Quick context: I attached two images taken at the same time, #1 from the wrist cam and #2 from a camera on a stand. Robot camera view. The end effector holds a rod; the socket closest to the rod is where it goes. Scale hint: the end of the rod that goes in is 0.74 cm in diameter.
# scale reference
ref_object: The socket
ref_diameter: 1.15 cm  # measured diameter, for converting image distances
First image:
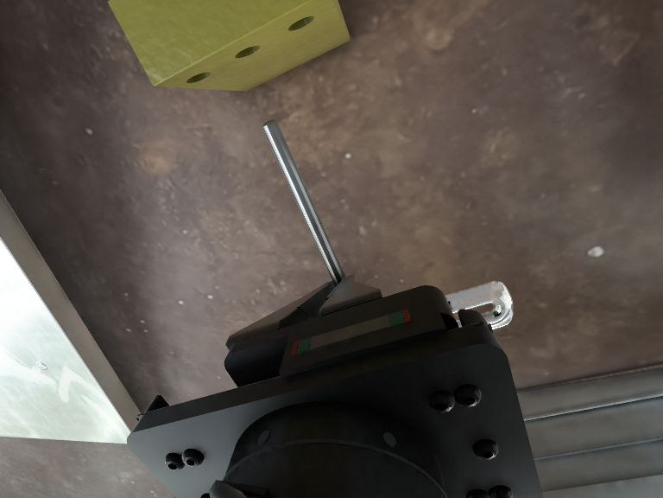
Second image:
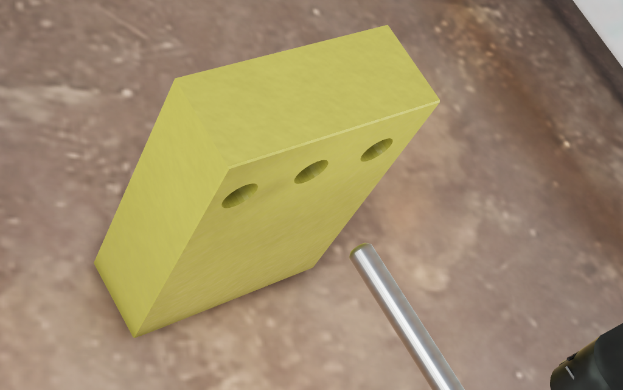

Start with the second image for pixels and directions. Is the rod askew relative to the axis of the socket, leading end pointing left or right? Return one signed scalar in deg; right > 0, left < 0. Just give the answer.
0
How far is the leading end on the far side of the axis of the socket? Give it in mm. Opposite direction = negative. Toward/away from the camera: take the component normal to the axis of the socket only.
-4.6
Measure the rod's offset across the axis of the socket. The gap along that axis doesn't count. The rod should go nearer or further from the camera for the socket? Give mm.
Further, 4.6 mm.
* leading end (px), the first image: [268, 121]
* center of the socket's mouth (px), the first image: [247, 52]
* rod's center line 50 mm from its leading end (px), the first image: [313, 221]
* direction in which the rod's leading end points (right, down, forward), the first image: [-0.38, -0.86, -0.35]
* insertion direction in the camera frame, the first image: [-0.37, -0.86, -0.35]
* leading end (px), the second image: [358, 248]
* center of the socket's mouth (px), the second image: [311, 172]
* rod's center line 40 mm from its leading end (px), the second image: [436, 371]
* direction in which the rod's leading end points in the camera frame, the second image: [-0.51, -0.81, 0.30]
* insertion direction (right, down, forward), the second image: [-0.50, -0.81, 0.31]
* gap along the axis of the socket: 28.0 mm
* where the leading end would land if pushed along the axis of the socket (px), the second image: [307, 168]
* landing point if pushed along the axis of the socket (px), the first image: [238, 54]
